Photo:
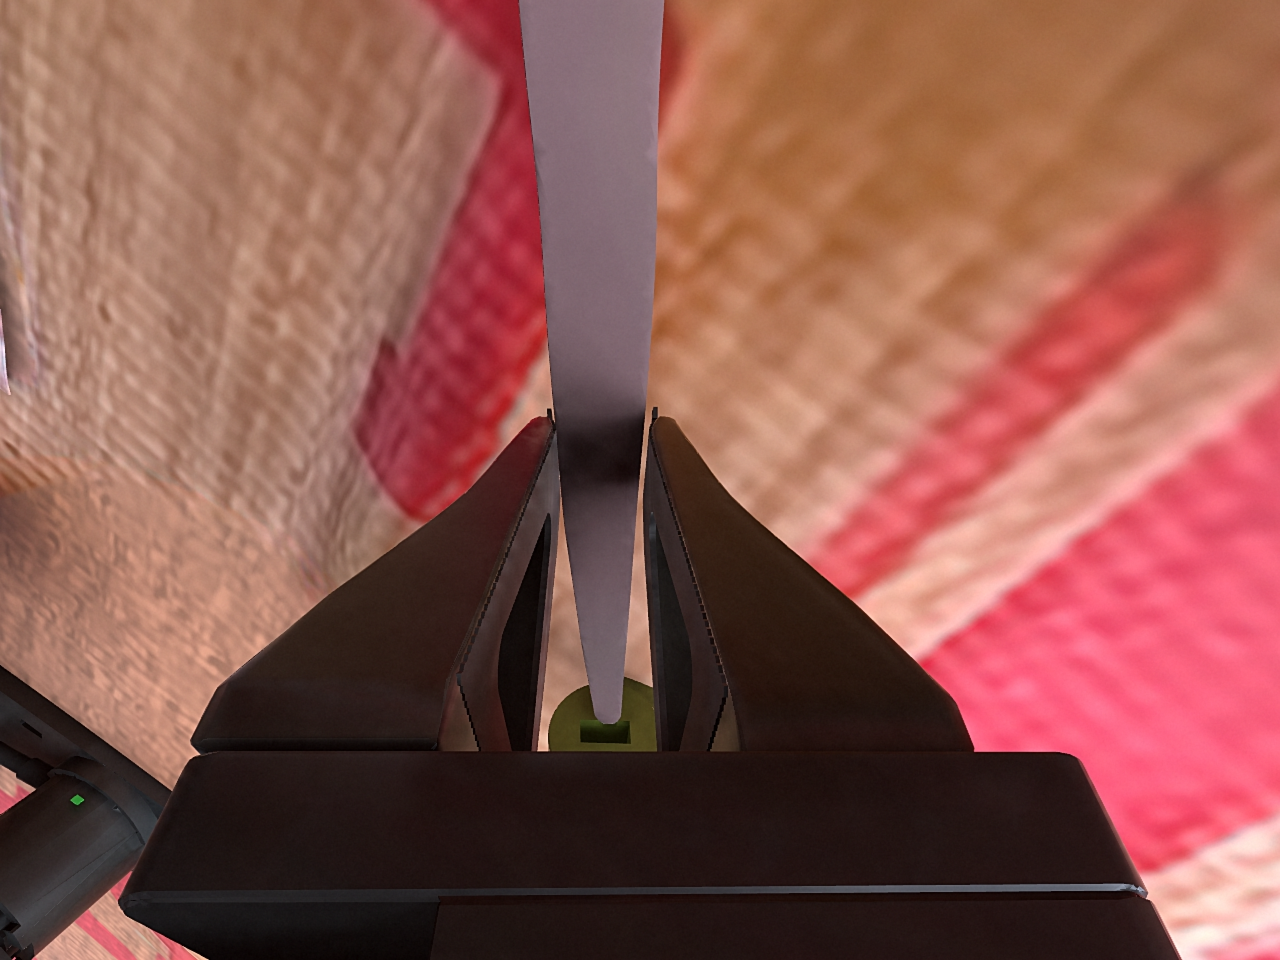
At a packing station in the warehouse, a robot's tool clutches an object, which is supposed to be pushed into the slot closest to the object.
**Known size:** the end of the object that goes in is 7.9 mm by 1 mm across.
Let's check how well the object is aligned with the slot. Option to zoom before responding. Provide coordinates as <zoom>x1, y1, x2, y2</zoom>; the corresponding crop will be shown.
<zoom>540, 610, 690, 760</zoom>
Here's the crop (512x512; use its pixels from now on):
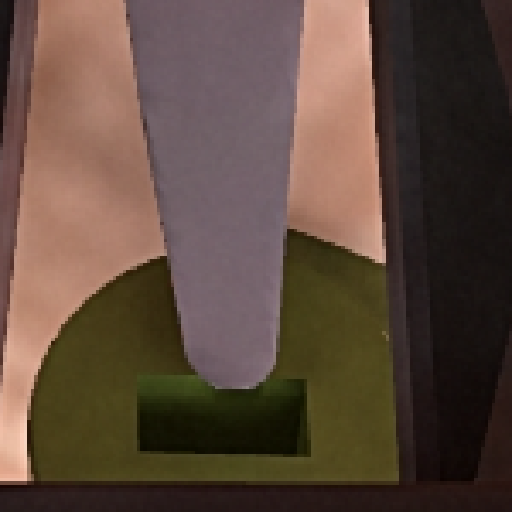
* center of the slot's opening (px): [222, 415]
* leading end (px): [231, 386]
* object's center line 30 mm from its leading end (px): [228, 97]
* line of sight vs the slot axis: 29°
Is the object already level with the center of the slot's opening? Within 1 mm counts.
yes
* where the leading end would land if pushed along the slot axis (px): [231, 392]
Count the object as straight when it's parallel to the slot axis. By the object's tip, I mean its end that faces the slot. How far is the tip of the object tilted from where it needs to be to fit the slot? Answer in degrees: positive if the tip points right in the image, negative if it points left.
+4°
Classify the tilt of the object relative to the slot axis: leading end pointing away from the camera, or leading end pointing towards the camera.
towards
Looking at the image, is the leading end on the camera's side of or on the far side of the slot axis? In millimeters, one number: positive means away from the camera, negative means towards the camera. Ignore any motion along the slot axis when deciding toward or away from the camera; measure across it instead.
1.9
